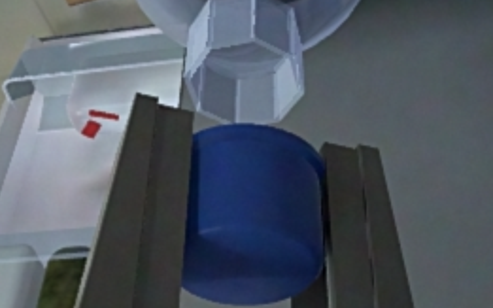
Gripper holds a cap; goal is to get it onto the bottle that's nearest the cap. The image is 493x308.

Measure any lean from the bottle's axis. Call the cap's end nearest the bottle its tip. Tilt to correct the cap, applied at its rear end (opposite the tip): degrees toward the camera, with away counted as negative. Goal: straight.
6°

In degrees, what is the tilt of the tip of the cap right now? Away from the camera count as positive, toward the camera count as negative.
-6°

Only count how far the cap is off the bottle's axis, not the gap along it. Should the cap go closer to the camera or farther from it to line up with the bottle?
Closer

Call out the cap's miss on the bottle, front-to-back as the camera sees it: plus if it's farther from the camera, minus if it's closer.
+3.9 mm
